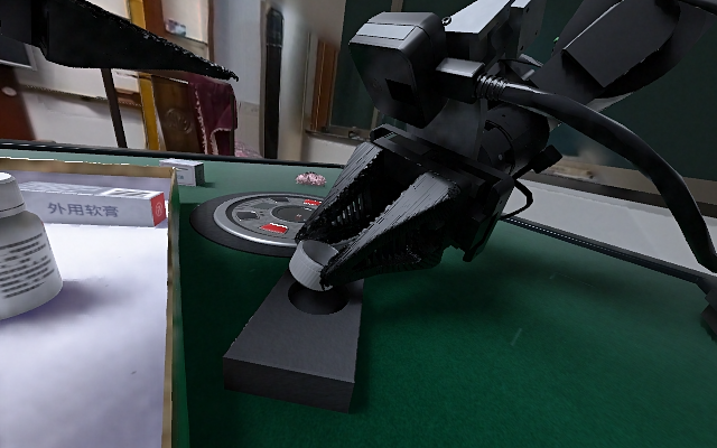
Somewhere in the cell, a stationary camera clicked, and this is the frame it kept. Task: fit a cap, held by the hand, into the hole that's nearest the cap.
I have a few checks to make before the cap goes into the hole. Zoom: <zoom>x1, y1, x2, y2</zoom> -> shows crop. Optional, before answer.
<zoom>260, 240, 380, 360</zoom>
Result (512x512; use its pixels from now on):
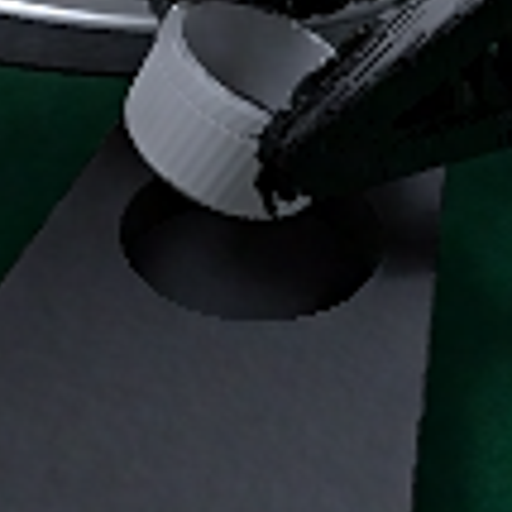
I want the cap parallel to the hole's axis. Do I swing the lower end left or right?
Right
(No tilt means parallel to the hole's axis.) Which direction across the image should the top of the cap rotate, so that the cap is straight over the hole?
Left
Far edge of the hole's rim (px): (262, 153)
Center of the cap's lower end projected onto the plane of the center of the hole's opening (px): (217, 189)
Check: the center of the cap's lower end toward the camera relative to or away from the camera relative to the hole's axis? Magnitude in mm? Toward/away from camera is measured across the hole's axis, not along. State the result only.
Away, 8 mm
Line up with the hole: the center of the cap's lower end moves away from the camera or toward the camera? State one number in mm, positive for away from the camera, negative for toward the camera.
-8
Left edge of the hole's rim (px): (121, 217)
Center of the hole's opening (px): (255, 227)
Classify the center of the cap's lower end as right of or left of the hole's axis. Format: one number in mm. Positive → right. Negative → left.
-6
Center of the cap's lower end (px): (222, 145)
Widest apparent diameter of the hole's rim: 265 px
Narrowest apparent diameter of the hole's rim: 168 px
